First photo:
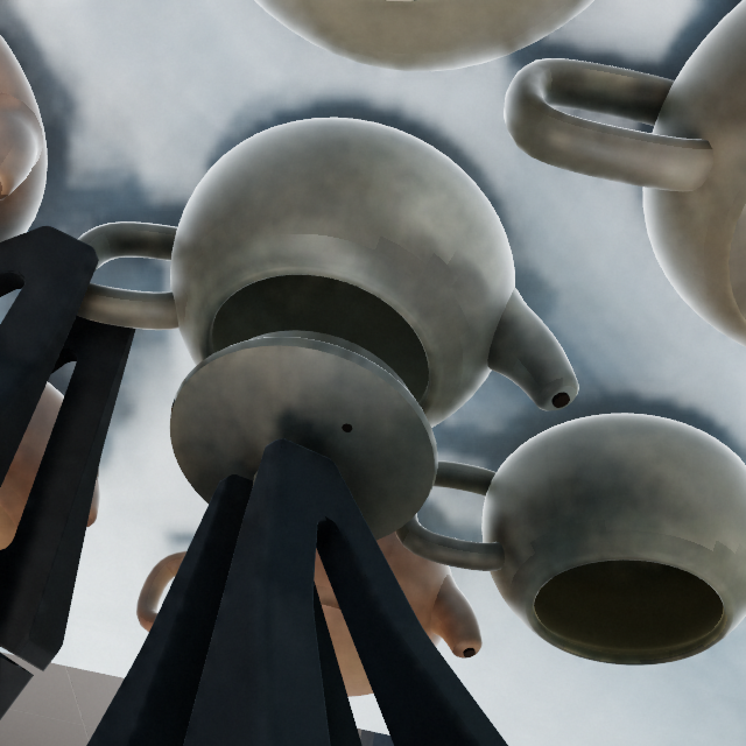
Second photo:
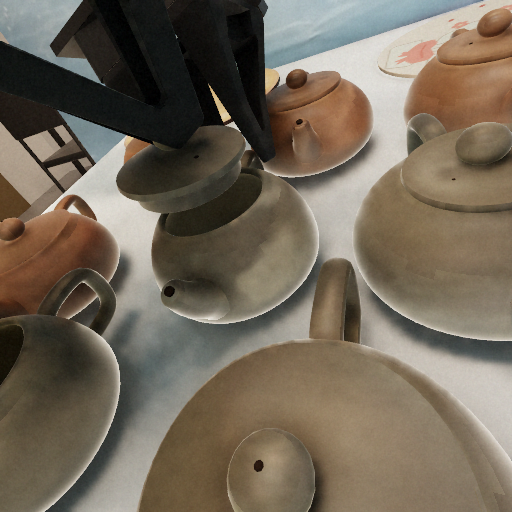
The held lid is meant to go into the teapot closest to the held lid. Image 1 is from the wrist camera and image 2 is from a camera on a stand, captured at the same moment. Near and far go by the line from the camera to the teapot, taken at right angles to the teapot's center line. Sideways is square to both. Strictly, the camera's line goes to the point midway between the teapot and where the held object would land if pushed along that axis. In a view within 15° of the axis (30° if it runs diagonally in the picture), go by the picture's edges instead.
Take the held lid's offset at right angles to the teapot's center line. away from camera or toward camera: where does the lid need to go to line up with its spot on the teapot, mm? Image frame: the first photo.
toward camera, 3.7 mm

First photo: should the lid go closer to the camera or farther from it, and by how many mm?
closer to the camera, 3.7 mm

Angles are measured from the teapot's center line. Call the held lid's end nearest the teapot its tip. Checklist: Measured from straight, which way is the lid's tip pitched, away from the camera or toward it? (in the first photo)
The tip is pitched 6° away from the camera.

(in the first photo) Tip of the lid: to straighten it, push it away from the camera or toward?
Toward
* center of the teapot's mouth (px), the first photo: [317, 365]
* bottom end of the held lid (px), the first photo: [312, 420]
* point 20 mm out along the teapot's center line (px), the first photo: [295, 436]
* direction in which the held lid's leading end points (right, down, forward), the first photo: [0.15, -0.59, 0.79]
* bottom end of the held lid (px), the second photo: [189, 180]
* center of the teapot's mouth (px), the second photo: [211, 199]
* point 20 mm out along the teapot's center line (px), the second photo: [189, 157]
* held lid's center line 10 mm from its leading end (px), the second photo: [180, 158]
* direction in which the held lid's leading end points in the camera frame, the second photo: [0.24, 0.71, 0.66]
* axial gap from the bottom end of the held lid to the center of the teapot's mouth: 11.4 mm
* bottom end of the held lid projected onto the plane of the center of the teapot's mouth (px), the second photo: [202, 203]
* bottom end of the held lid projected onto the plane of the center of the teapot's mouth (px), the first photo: [323, 381]

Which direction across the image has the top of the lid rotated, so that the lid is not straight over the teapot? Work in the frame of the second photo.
Right
